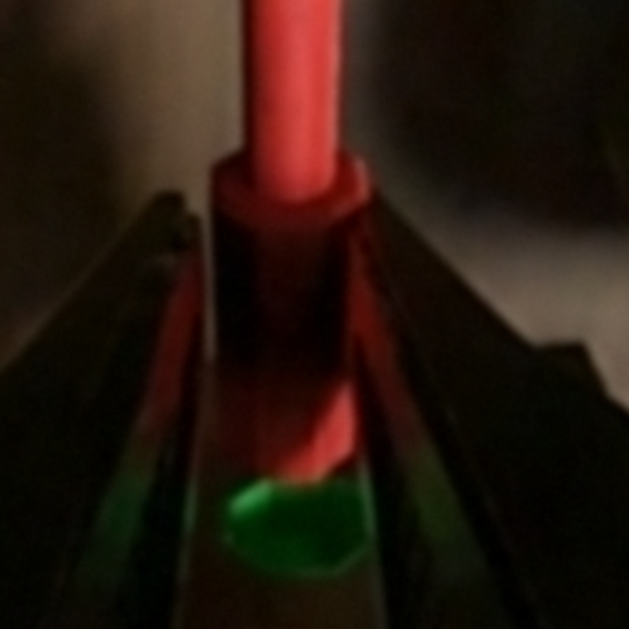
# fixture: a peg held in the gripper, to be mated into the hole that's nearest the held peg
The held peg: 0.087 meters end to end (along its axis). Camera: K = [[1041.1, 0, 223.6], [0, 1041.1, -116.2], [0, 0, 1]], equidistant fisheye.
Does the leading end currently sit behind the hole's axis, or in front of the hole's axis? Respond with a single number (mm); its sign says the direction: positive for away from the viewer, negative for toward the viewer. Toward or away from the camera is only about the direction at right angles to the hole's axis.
-0.2

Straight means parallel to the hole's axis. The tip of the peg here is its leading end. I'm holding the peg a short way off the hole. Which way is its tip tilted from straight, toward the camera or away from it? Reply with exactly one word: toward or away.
away

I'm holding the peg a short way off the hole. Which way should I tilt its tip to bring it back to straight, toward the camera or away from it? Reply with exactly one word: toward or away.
toward
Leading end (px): (283, 437)
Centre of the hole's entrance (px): (299, 520)
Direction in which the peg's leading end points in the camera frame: [0.02, 0.95, 0.32]
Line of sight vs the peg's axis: 41°
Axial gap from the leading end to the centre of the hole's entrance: 13.3 mm
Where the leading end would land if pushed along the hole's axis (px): (281, 521)
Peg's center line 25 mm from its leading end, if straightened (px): (287, 243)
